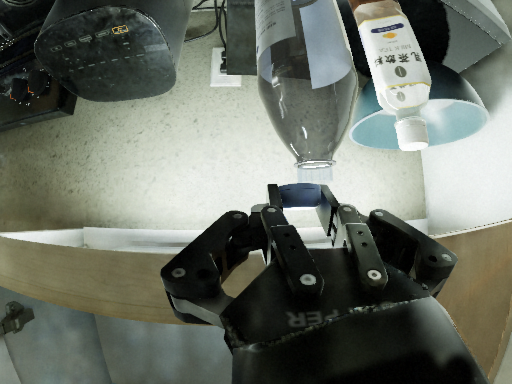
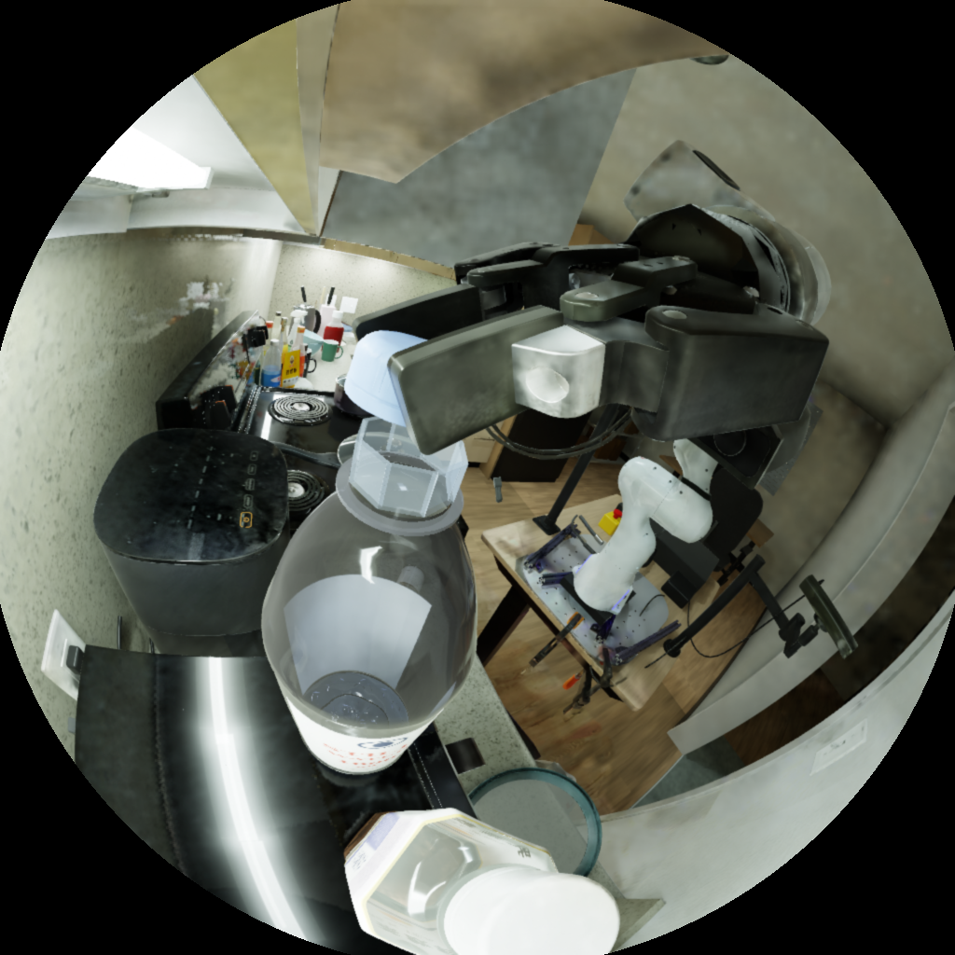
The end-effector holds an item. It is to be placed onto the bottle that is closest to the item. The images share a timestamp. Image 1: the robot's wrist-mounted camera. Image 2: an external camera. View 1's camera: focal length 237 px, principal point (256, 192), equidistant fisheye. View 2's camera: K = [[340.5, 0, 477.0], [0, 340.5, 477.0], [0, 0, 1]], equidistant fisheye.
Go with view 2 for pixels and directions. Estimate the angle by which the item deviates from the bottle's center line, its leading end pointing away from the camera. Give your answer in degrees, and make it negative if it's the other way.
-2
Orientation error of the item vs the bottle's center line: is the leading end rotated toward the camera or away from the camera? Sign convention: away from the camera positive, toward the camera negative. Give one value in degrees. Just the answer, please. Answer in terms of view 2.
-2
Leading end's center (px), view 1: (298, 187)
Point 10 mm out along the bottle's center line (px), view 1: (316, 196)
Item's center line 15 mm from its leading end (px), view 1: (299, 208)
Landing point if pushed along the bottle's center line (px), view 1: (297, 182)
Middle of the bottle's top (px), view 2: (413, 439)
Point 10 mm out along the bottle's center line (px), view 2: (424, 399)
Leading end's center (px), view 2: (405, 401)
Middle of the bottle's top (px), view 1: (315, 182)
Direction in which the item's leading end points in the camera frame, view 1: [-0.02, -0.99, 0.17]
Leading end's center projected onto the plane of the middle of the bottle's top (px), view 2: (402, 413)
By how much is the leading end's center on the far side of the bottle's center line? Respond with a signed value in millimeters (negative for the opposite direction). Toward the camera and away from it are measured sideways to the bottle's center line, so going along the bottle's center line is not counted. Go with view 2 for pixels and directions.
13
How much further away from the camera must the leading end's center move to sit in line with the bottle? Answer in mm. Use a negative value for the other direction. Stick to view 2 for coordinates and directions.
-13
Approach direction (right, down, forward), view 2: [-0.33, 0.81, 0.49]
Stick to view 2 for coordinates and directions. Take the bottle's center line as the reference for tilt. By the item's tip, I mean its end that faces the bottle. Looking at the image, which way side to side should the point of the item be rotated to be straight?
Right
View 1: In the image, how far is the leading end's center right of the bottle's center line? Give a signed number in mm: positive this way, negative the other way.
-13
